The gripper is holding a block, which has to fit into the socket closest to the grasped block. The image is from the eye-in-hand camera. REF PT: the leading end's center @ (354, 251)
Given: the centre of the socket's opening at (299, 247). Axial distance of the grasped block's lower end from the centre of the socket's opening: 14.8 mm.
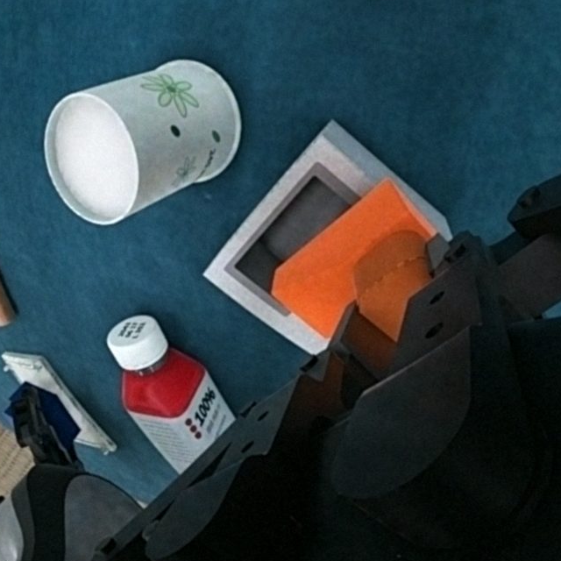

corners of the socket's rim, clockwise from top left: (314, 174), (374, 224), (287, 308), (233, 266)
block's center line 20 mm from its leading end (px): (358, 275)
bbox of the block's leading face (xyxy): [274, 176, 434, 315]
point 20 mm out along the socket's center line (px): (290, 269)
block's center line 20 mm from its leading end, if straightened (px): (350, 276)
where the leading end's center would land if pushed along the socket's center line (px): (356, 236)
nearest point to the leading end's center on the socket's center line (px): (292, 263)
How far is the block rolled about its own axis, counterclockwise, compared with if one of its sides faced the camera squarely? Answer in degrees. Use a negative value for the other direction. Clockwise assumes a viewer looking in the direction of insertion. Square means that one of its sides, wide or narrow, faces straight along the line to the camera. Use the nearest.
31
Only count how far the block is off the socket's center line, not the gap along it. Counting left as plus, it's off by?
-24.2 mm
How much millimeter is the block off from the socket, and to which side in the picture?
24.2 mm to the right
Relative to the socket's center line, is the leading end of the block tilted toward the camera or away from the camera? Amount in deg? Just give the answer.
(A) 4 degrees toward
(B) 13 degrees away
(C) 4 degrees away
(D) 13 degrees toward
C
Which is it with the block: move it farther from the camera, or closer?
Move it farther from the camera, 14.4 mm.
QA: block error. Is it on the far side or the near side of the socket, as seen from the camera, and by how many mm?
Near side, 14.4 mm
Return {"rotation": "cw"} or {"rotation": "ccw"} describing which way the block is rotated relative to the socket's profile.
{"rotation": "cw"}
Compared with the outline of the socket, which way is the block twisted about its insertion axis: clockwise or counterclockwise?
It's twisted clockwise.
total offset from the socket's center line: 28.1 mm
